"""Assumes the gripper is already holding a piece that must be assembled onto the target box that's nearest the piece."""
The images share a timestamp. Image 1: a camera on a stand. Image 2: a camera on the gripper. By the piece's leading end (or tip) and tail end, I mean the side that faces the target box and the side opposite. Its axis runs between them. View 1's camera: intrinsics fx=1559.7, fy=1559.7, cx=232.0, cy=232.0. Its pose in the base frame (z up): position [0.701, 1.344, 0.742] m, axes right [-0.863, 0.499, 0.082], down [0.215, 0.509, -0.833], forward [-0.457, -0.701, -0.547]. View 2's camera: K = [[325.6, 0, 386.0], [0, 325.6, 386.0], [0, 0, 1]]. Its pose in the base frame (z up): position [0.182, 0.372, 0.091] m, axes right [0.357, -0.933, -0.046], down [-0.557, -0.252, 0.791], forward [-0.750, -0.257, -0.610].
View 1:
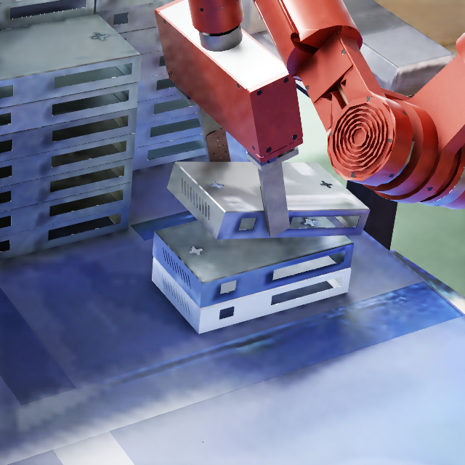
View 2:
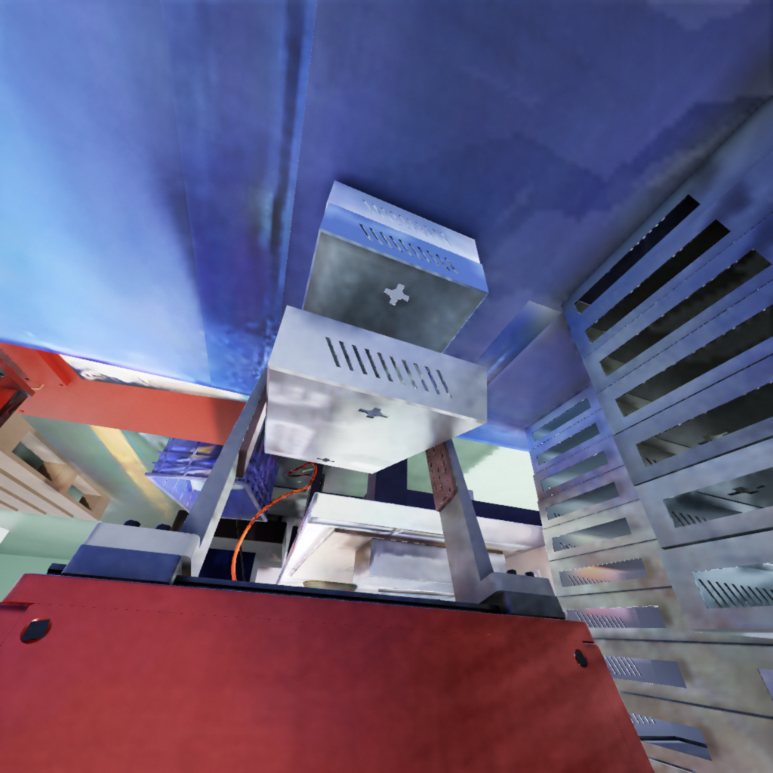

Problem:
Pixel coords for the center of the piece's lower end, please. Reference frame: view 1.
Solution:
(265,211)
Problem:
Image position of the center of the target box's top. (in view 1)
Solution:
(254,236)
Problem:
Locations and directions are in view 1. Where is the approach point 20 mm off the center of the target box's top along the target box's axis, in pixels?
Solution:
(256,218)
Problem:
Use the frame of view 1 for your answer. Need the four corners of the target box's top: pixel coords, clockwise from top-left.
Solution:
(153,230), (302,194), (354,242), (201,283)
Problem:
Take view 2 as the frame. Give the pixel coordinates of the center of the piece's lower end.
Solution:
(350,400)
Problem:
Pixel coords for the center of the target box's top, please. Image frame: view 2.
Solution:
(361,363)
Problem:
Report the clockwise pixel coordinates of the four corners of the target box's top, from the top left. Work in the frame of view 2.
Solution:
(318,228), (490,293), (382,432), (279,408)
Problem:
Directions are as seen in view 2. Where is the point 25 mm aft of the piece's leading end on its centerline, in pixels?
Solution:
(342,438)
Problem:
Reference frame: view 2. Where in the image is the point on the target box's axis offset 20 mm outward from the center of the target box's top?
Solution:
(358,386)
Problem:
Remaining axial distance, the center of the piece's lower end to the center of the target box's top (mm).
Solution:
28 mm
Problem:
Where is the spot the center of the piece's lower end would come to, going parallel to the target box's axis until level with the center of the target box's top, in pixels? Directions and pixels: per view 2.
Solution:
(354,368)
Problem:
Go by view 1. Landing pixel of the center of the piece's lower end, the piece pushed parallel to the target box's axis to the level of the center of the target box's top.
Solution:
(262,236)
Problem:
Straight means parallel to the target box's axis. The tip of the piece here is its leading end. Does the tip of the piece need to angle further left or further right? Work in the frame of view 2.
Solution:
Further left
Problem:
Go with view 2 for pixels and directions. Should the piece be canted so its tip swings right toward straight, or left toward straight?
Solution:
Left
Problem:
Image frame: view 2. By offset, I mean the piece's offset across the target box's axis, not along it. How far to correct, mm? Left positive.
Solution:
-4 mm
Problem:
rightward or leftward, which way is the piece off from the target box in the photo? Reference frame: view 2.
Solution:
leftward
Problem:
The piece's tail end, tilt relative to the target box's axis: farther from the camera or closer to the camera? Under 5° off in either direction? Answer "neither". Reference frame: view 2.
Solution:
Farther
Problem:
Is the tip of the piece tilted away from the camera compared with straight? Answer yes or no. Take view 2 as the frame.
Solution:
no
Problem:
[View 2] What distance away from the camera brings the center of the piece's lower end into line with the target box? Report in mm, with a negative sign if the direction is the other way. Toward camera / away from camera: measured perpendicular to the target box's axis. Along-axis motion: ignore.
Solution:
-6
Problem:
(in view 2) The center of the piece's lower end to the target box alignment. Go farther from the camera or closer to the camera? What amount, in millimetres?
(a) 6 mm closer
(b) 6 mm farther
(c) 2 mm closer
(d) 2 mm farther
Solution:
a
